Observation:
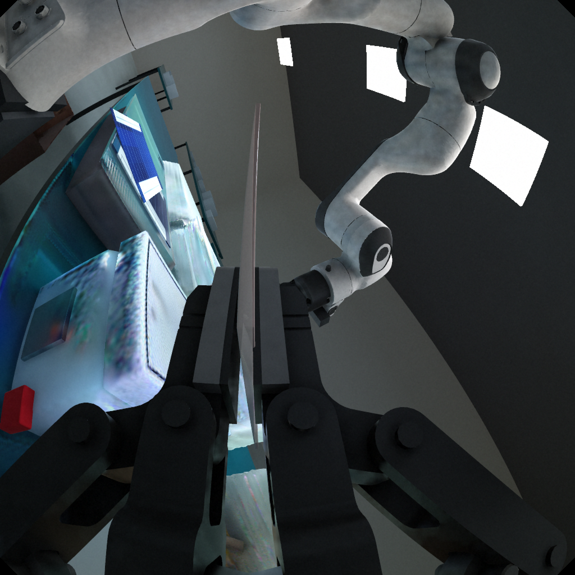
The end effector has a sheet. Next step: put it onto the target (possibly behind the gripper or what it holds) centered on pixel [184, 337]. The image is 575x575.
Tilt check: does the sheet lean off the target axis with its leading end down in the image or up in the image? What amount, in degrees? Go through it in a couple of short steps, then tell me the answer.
Leading end at (250, 306)
10 mm back along its center line: (264, 306)
If it were straight, that would be at (263, 301)
The difference has a component of 5.3 px down in the image
At about 1.45 px/mm, that's 5.3 / 1.45 = 3.7 mm
Its back end leans asin(3.7 / 10) = 22° that way, so its leading end points up in the image
Answer: Up, 22°

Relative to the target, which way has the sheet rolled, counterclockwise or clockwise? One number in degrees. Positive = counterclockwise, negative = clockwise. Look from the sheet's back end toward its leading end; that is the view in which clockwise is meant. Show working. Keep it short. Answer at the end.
Across its leading end, its midline runs from (251, 431) to (252, 229)
Matched to the target, that would run from (251, 428) to (252, 236)
So it's rolled about 6° counterclockwise
Answer: 6

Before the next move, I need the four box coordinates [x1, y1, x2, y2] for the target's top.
[142, 229, 232, 434]

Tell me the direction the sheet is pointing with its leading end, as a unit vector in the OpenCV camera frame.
[-0.99, 0.00, -0.12]

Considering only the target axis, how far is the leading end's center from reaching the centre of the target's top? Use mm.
56.6 mm

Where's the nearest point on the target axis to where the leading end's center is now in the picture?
(252, 310)

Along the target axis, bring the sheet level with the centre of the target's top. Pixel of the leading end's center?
(177, 335)
